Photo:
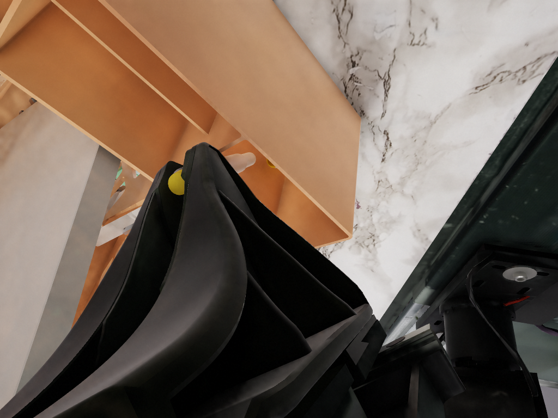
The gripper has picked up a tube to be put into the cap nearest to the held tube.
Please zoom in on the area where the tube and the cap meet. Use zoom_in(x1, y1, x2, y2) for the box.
zoom_in(200, 110, 310, 220)
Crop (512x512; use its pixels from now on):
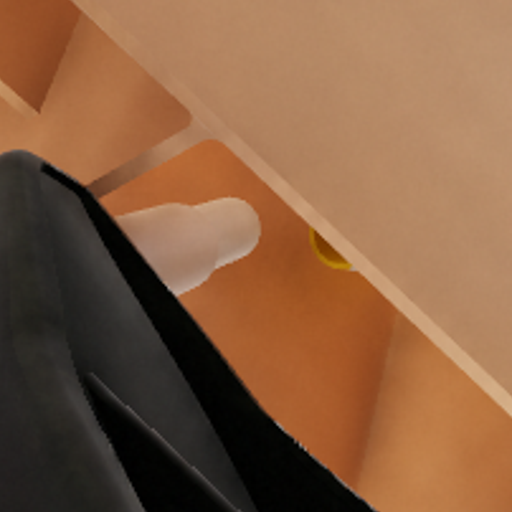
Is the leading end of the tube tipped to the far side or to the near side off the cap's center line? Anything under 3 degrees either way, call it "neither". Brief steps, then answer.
If it were straight, the tube would be seen about 29° from end-on
It's seen about 14° from end-on
Its rear end leans 29 - 14 = 15° to the near side, so its leading end points to the far side
Answer: Far side
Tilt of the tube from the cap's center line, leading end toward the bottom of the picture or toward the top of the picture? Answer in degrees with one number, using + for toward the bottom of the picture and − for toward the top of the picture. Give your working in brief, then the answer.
Leading end at [230, 228]
30 mm back along its center line: [166, 250]
If it were straight, that would be at [95, 227]
The difference has a component of 23.3 px toward the bottom of the picture
At about 9.38 px/mm, that's 23.3 / 9.38 = 2.5 mm
Its rear end leans asin(2.5 / 30) = 5° that way, so its leading end points toward the top of the picture
Answer: -5
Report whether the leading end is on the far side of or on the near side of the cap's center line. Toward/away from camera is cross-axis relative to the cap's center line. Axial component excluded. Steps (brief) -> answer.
Leading end at [230, 228], cap at [341, 233]
Gap along the axis ≈ 25.1 mm
Pushed straight in, it lands at [319, 228]
Its miss has a component of 21.5 px to the far side
Scale that way ≈ 6.62 px/mm
Offset = 21.5 / 6.62 = 3.2 mm
Answer: Far side
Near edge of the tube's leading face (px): [260, 227]
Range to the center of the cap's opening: 23.9 cm
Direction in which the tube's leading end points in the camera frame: [0.15, -0.21, 0.97]
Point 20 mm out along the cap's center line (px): [272, 232]
